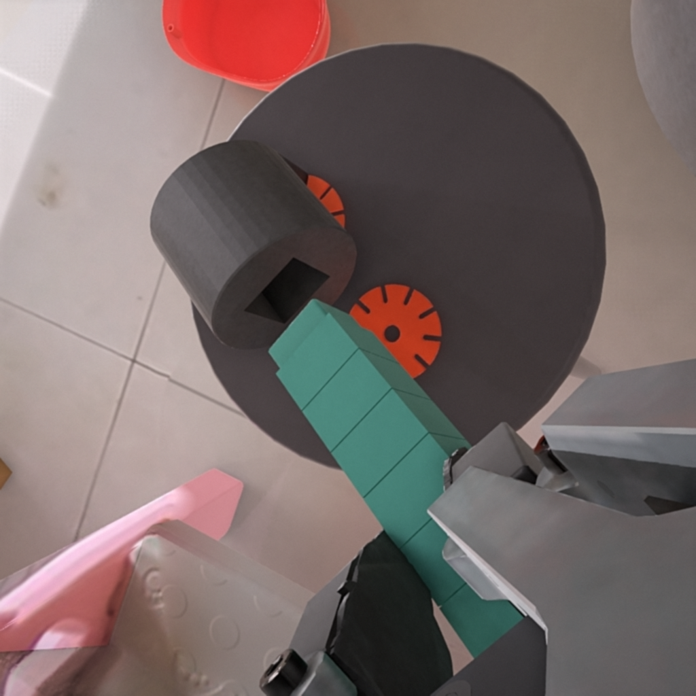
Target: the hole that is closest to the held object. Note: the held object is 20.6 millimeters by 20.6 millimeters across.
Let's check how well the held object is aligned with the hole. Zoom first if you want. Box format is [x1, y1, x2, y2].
[90, 160, 470, 540]
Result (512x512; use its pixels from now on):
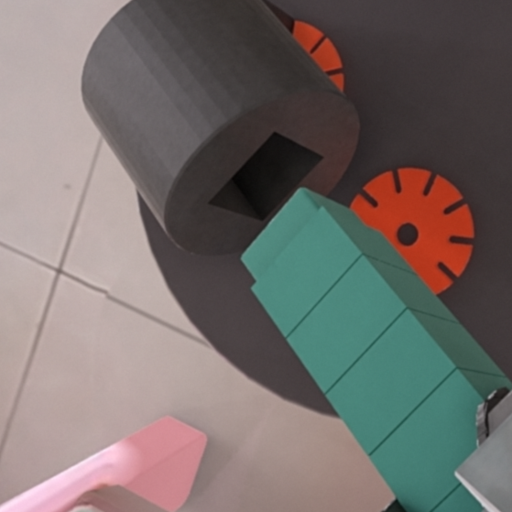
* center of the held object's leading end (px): [298, 233]
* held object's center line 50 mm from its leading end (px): [453, 432]
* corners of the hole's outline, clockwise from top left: [274, 131], [324, 157], [262, 221], [207, 203]
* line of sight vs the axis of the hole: 58.3°
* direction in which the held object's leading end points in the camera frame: [-0.54, -0.66, 0.52]
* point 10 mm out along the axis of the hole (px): [292, 211]
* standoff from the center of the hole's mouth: 21.0 mm
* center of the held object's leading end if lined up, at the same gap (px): [320, 247]
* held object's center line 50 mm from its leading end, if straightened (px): [455, 441]
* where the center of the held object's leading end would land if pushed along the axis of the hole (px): [243, 161]

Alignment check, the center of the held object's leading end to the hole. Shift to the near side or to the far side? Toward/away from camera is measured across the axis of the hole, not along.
far side

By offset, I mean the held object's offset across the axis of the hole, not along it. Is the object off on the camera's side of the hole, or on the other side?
the camera's side

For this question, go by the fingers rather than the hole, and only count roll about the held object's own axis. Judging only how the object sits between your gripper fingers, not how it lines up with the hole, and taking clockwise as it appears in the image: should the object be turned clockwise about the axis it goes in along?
Yes

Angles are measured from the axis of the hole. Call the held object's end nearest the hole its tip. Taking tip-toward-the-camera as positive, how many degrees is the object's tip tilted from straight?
-7.2 degrees

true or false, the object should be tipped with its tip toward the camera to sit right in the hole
true

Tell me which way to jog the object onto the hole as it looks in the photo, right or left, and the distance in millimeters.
Right, 1.8 millimeters

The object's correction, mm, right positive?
1.8 mm
